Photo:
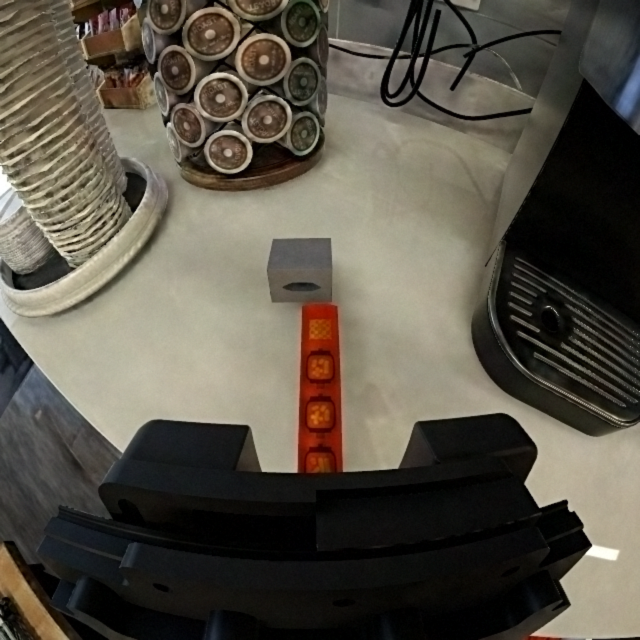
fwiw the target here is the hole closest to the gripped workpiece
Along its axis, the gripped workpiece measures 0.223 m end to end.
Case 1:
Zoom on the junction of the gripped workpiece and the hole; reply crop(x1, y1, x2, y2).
crop(230, 220, 450, 440)
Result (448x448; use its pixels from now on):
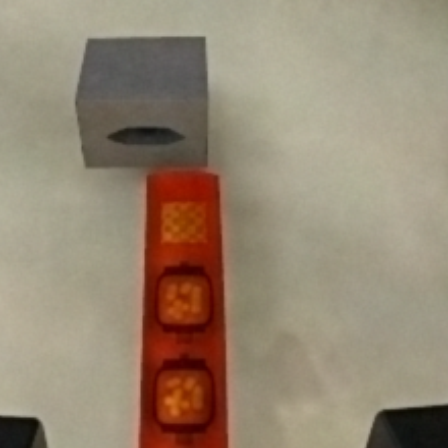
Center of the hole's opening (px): [146, 136]
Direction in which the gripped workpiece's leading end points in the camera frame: [0.00, -0.84, 0.54]
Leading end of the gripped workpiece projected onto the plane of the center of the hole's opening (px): [182, 158]
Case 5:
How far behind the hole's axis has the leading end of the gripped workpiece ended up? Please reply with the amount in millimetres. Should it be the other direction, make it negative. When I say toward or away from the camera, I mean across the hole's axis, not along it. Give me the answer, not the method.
8.6
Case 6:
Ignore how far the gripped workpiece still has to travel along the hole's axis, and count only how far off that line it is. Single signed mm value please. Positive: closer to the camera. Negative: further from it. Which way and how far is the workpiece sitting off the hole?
-8.6
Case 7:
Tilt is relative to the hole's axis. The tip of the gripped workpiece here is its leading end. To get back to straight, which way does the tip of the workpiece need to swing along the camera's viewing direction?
Away from the camera
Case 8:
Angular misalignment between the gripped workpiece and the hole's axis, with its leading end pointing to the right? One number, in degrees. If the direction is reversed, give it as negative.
-1
